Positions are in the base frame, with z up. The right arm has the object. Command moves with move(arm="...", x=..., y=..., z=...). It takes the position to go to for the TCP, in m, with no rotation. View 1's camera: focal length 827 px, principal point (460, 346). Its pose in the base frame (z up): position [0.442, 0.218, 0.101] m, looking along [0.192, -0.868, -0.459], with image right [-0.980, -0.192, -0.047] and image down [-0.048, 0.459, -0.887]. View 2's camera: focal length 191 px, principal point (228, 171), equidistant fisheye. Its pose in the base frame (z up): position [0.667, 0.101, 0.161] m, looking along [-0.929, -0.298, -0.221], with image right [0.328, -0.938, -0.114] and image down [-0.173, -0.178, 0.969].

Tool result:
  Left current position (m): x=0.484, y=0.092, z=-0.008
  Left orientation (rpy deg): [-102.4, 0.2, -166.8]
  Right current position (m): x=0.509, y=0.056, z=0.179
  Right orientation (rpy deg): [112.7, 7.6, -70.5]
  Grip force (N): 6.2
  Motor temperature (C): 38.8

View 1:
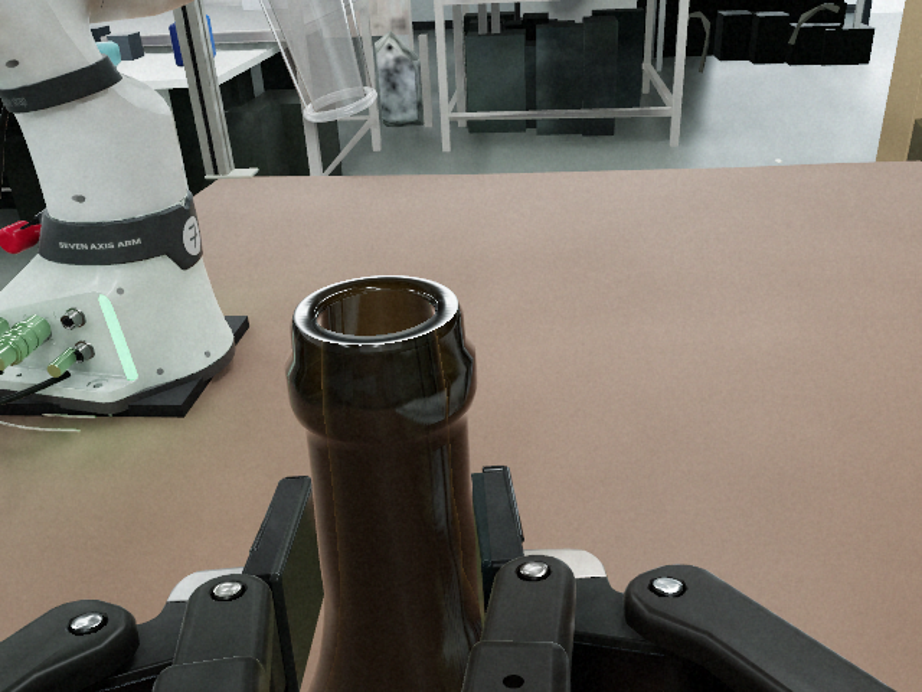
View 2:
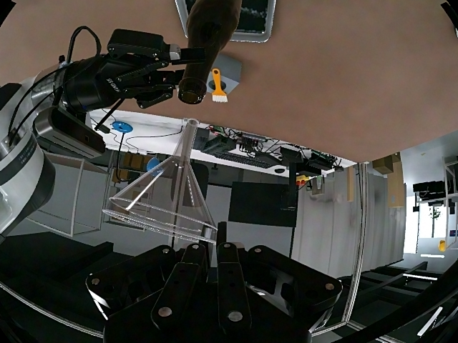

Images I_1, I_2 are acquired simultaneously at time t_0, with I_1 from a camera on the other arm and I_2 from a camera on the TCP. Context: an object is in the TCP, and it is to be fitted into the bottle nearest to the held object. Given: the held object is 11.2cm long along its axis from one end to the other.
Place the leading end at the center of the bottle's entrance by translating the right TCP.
move(arm="right", x=0.504, y=0.065, z=0.148)
